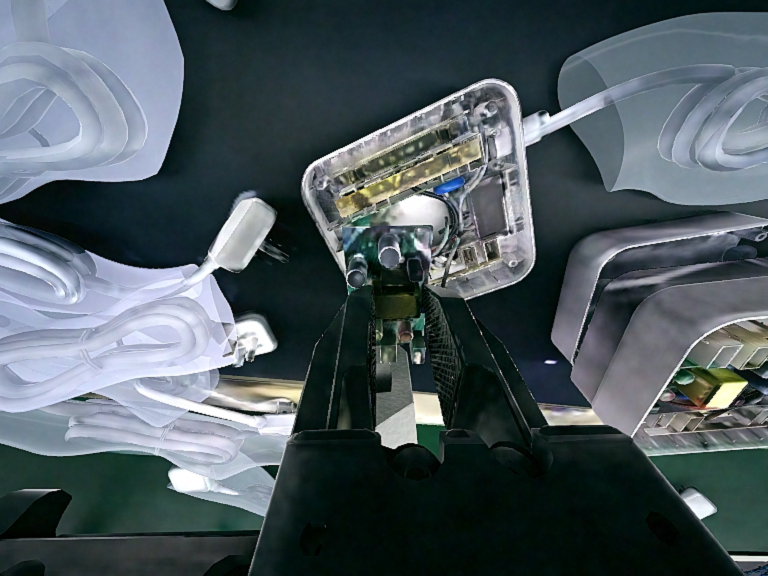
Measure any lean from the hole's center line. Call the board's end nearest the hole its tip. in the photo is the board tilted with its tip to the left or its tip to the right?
left

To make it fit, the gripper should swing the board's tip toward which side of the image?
Right

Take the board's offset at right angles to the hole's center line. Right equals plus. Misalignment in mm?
18 mm

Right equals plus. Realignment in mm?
-18 mm

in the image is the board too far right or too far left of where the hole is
too far right

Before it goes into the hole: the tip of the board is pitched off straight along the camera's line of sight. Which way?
Away from the lens

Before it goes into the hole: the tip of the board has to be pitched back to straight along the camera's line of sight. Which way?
Toward the lens

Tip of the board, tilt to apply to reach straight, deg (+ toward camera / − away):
2°
